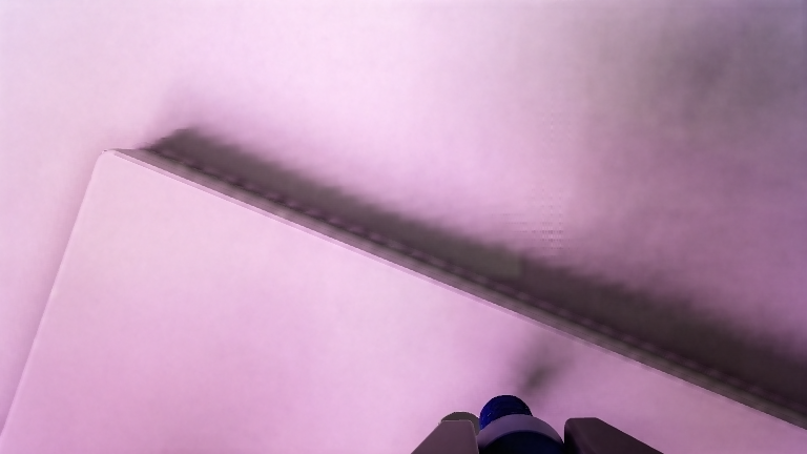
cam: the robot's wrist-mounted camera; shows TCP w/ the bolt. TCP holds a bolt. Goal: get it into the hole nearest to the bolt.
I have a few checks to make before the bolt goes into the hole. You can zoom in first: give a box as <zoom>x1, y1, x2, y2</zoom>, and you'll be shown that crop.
<zoom>380, 244, 590, 454</zoom>
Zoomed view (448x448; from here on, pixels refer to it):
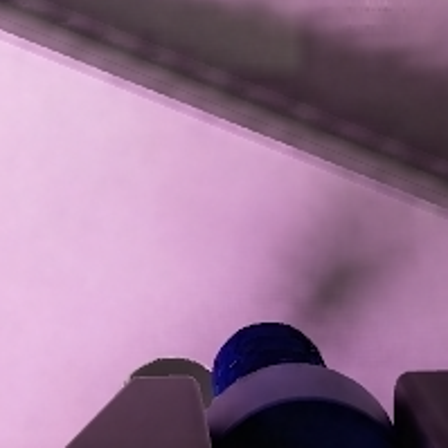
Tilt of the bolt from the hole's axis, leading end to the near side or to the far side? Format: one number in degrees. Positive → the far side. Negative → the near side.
2
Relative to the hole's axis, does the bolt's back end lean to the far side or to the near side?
near side
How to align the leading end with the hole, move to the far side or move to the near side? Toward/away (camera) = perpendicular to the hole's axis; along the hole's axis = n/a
far side
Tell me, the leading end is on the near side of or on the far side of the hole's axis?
near side
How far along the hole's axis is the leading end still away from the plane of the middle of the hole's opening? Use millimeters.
6.7 mm
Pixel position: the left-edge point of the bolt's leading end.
(210, 373)
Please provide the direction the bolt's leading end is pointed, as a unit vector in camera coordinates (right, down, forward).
[0.05, -0.03, 1.00]
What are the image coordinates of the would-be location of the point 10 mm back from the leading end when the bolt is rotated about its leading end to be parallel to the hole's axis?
(270, 420)
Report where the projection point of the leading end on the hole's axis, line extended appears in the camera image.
(171, 445)
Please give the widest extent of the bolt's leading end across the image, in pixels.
116
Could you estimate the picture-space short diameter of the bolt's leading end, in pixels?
111
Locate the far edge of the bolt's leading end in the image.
(266, 432)
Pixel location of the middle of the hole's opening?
(174, 416)
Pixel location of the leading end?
(268, 375)
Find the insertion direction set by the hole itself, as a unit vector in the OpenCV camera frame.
[0.10, -0.07, 0.99]
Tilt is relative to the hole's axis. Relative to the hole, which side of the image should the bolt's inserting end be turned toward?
Right
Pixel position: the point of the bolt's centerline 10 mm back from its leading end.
(279, 414)
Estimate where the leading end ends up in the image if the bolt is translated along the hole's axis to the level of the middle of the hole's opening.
(266, 349)
